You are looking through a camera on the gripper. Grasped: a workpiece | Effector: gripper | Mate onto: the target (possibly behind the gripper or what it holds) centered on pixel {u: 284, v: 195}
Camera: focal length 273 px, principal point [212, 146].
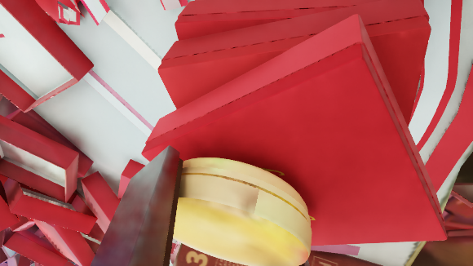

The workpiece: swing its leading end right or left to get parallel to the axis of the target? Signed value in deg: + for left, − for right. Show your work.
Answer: Leading end at [233, 197]
10 mm back along its center line: [227, 221]
If it were straight, that would be at [227, 220]
The difference has a component of 0.4 px left
At about 2.67 px/mm, that's 0.4 / 2.67 = 0.1 mm
Its back end leans asin(0.1 / 10) = 1° that way, so its leading end points right
Final answer: 1
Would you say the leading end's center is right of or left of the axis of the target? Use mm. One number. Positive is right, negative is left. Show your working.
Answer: Leading end at [233, 197], target at [284, 195]
Gap along the axis ≈ 7.3 mm
Pushed straight on, it lands at [237, 182]
Its miss has a component of 48.0 px left
Scale that way ≈ 2.49 px/mm
Offset = 48.0 / 2.49 = 19.3 mm
Final answer: -19.3
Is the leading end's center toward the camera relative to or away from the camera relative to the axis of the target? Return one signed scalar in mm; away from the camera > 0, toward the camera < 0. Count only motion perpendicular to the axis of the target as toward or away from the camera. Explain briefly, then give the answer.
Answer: Leading end at [233, 197], target at [284, 195]
Gap along the axis ≈ 7.3 mm
Pushed straight on, it lands at [237, 182]
Its miss has a component of 2.1 px toward the camera
Scale that way ≈ 1.35 px/mm
Offset = 2.1 / 1.35 = 1.6 mm
Final answer: -1.6
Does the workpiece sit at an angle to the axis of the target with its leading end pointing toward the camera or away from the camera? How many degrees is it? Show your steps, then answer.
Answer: Leading end at [233, 197]
10 mm back along its center line: [227, 221]
If it were straight, that would be at [227, 220]
The difference has a component of 1.1 px away from the camera
At about 1.21 px/mm, that's 1.1 / 1.21 = 0.9 mm
Its back end leans asin(0.9 / 10) = 5° that way, so its leading end points toward the camera
Final answer: Toward, 5 degrees
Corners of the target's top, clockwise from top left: [138, 154], [364, 55], [449, 241], [253, 249]
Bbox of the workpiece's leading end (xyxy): [168, 155, 308, 228]
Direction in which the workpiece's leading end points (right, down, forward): [0.28, -0.78, 0.56]
